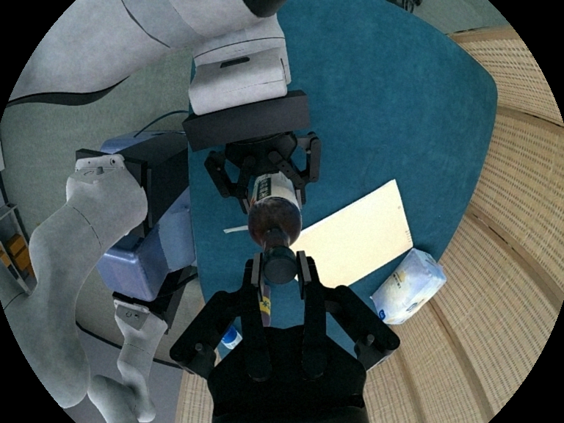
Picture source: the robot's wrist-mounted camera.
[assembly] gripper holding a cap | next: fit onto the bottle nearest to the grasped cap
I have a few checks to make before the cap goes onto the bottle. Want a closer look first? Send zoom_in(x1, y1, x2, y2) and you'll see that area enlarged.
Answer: zoom_in(240, 210, 340, 310)
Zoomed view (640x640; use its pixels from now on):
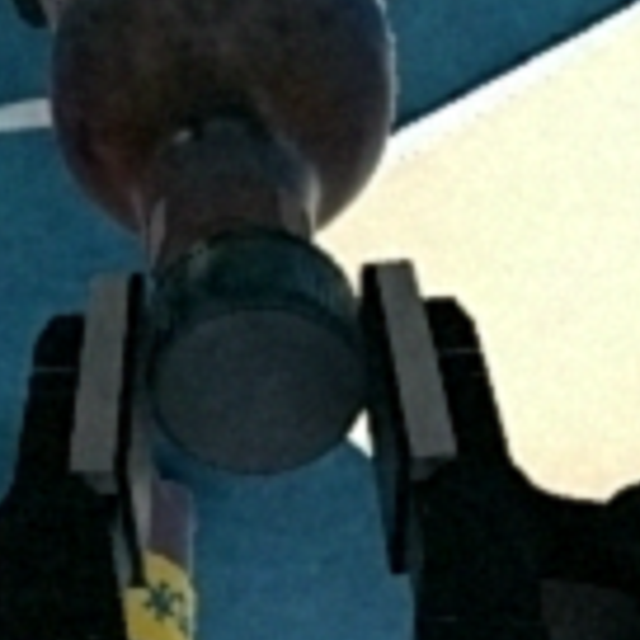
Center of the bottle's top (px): (228, 269)
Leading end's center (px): (253, 317)
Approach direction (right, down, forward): [-0.05, -0.48, 0.87]
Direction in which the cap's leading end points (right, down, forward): [-0.05, -0.32, 0.95]
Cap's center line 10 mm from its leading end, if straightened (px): (256, 367)
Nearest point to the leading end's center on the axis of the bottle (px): (230, 338)
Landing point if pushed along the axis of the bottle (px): (249, 249)
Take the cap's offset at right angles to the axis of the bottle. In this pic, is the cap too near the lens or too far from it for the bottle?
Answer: Too near
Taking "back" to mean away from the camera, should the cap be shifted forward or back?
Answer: back
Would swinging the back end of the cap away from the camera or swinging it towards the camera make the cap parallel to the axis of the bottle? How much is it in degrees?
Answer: 10° away
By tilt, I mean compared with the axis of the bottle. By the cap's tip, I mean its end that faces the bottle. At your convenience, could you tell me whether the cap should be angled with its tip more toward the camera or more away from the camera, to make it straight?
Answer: Toward
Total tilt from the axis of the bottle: 10°
